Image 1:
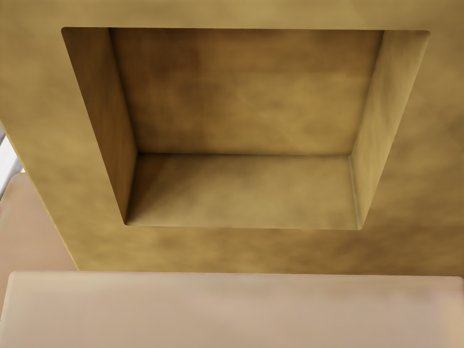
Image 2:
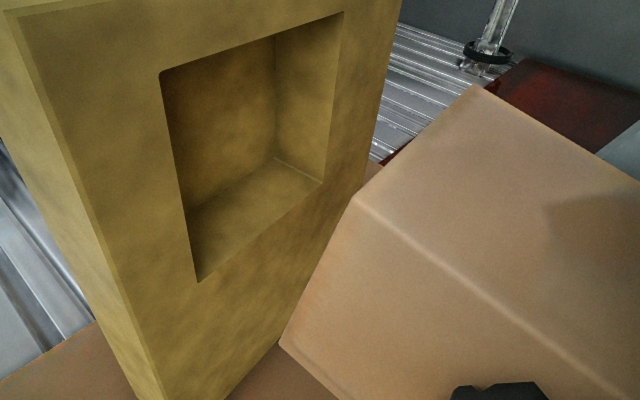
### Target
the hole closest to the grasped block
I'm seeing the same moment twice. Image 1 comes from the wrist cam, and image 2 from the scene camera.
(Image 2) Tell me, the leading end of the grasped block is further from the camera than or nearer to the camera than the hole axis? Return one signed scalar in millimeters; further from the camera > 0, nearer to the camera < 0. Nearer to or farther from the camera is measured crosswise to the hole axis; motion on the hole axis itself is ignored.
2.2

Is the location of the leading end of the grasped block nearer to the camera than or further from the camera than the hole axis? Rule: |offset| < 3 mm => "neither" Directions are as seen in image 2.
neither

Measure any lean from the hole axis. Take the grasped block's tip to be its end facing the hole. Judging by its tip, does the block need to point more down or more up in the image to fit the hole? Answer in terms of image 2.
down

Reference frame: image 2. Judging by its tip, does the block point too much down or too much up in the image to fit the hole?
up

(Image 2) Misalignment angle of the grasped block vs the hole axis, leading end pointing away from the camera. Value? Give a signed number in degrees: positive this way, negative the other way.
-8.9

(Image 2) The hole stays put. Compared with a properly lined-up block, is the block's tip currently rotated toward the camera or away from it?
The tip is rotated 8.9° toward the camera.

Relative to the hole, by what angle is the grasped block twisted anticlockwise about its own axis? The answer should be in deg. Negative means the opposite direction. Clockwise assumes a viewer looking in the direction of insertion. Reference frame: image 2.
-0.4
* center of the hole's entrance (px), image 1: (243, 150)
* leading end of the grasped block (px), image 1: (236, 313)
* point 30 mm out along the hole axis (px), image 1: (240, 279)
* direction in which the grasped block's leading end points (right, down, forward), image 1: [0.02, -0.91, 0.42]
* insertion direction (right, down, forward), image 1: [0.03, -0.79, 0.61]
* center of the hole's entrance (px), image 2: (270, 148)
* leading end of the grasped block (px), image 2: (372, 215)
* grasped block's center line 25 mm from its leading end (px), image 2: (457, 278)
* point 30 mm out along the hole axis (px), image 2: (360, 194)
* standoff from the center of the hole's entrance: 34.8 mm
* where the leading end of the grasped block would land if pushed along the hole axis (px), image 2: (269, 160)
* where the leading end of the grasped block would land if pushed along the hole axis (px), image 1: (240, 161)

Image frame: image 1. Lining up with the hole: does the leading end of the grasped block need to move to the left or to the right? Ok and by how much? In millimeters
0.5 mm right

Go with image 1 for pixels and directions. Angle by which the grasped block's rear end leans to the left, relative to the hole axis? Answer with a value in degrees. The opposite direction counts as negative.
-0.7
